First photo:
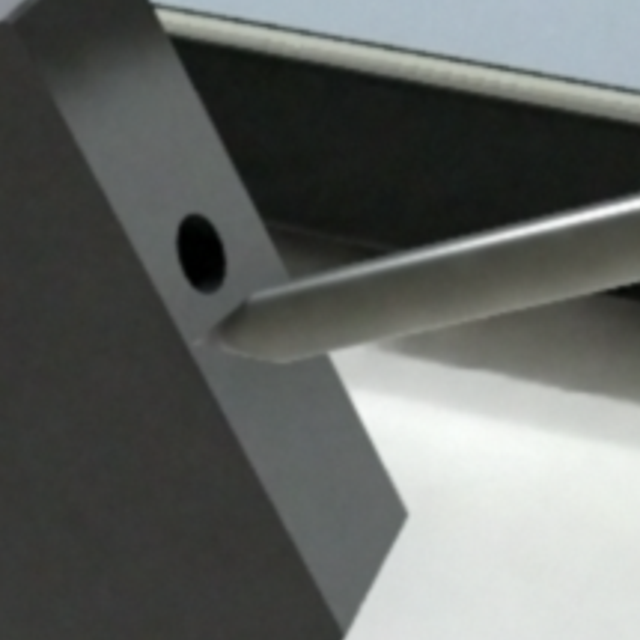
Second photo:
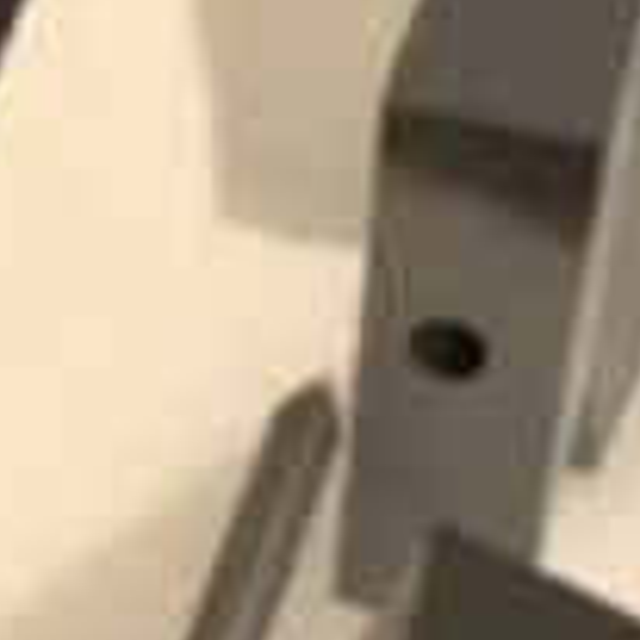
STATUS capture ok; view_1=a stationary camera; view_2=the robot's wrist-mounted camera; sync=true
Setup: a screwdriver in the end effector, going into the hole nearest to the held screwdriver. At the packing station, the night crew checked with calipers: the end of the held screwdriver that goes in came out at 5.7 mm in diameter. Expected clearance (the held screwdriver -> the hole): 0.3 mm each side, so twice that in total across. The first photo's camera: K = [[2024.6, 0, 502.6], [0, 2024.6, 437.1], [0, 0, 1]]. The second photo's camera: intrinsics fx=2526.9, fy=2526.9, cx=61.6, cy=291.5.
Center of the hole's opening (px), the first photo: x=201, y=254
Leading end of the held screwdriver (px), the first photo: x=193, y=343
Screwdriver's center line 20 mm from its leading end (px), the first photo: x=430, y=287
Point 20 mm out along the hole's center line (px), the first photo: x=431, y=199
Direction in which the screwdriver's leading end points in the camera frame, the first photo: [-0.87, 0.17, 0.46]
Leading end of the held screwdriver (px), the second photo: x=328, y=368
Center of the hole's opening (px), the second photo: x=447, y=350
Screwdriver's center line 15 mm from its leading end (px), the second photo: x=278, y=496
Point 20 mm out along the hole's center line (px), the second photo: x=390, y=530
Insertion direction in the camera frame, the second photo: [0.31, -0.64, 0.70]
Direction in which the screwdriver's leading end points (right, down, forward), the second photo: [0.32, -0.62, 0.72]
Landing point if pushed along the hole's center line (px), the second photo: x=334, y=351
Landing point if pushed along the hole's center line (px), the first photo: x=170, y=348
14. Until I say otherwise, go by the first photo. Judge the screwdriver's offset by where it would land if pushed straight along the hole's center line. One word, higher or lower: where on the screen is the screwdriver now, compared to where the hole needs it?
lower
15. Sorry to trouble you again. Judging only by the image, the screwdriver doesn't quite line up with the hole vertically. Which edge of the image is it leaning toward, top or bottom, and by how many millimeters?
Bottom, 6.3 mm
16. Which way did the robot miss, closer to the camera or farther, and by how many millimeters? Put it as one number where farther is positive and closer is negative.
-6.9 mm
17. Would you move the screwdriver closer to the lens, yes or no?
No
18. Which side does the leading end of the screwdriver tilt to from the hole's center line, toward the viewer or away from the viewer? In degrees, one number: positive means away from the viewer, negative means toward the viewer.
+1
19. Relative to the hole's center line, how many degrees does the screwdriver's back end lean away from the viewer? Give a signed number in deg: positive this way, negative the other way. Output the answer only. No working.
-1
